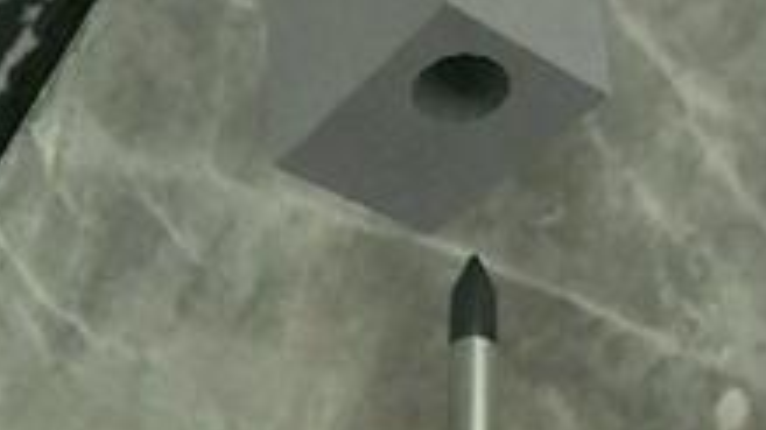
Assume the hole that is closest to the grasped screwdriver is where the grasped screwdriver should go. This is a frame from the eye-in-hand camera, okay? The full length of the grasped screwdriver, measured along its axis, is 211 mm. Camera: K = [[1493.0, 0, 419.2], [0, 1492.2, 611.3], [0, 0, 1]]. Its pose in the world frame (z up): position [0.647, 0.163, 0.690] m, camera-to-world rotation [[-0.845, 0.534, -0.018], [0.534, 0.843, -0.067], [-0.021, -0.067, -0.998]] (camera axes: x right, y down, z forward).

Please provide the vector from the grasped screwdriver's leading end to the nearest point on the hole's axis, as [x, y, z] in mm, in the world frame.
[-0.9, -1.9, 6.4]
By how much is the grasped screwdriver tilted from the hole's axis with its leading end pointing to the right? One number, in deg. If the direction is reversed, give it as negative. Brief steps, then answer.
Leading end at (474, 256)
10 mm back along its center line: (474, 324)
If it were straight, that would be at (480, 328)
The difference has a component of 6.2 px to the left
At about 8.58 px/mm, that's 6.2 / 8.58 = 0.7 mm
Its back end leans asin(0.7 / 10) = 4° that way, so its leading end points to the right
Final answer: 4
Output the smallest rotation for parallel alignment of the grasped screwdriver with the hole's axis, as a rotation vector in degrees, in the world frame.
[-5, 1, 4]
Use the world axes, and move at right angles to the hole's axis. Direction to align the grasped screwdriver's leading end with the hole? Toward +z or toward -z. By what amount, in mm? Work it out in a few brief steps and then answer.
Move to the right ≈ 0.2 mm, along [-0.89, 0.46, 0.04]
Move away from the viewer ≈ -6.7 mm, along [0.10, 0.29, -0.95]
z: 0.2 × 0.04 + -6.7 × -0.95 = 6.4 mm
Final answer: 6.4 mm +z
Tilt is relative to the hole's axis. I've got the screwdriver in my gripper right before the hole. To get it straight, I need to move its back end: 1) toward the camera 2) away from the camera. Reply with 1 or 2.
2
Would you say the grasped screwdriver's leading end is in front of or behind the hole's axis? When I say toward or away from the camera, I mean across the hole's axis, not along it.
behind
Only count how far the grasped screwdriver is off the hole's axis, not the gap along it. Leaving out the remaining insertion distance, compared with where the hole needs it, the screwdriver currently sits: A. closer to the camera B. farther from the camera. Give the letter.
B
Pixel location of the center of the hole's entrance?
(461, 89)
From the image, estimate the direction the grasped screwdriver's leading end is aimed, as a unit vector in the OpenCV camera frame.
[0.02, -0.90, 0.44]
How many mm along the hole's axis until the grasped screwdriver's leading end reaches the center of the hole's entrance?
19.2 mm
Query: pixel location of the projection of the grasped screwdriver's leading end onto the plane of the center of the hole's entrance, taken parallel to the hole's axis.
(462, 126)
